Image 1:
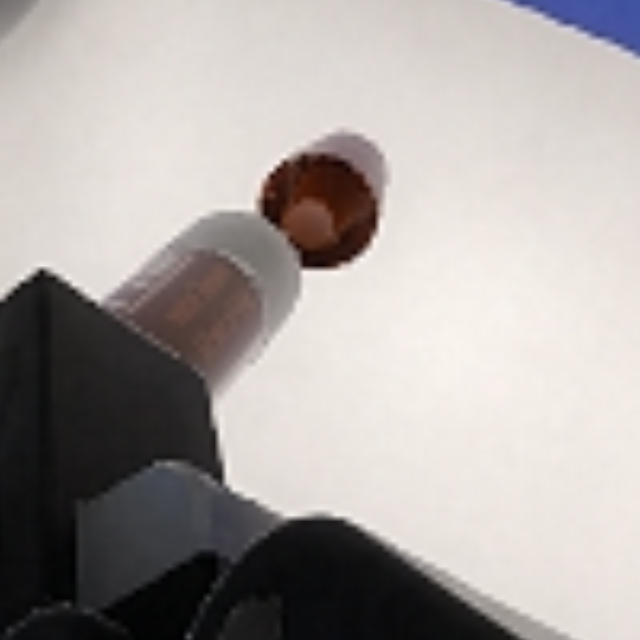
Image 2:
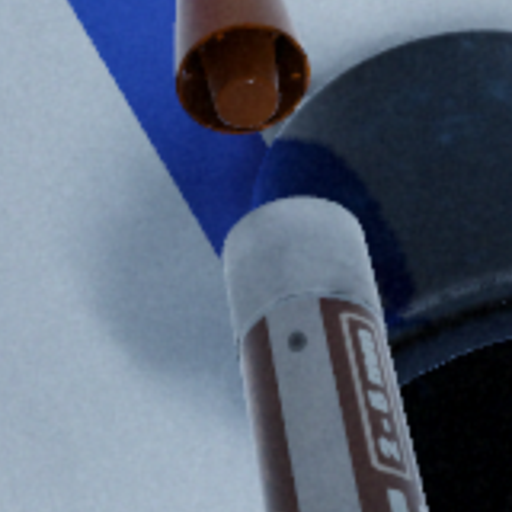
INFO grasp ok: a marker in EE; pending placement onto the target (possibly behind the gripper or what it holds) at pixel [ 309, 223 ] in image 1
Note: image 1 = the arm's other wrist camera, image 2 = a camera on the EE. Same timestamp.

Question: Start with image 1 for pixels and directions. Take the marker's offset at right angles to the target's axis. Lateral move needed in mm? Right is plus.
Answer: 4.5 mm
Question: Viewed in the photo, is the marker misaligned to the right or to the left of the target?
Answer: Left
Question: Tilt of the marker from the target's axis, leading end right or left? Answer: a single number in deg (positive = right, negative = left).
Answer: 2
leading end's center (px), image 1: (236, 274)
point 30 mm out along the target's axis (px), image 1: (261, 292)
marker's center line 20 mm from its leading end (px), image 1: (188, 324)
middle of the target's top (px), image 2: (247, 105)
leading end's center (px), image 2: (292, 248)
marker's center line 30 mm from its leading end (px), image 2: (328, 432)
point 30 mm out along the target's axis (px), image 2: (275, 253)
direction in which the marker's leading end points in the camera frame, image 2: [-0.06, -0.74, 0.67]
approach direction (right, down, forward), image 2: [-0.05, -0.71, 0.70]
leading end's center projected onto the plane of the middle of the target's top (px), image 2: (267, 124)
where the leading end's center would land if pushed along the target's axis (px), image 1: (280, 219)
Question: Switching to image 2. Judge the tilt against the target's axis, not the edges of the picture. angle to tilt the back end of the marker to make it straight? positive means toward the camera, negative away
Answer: +2°
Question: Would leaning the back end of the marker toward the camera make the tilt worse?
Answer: No
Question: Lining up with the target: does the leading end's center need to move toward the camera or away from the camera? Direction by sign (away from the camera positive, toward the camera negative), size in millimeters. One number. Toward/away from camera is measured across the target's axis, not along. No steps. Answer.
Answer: -3.9
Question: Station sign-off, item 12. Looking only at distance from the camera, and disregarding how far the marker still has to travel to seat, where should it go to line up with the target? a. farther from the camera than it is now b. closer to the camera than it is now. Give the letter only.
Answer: b
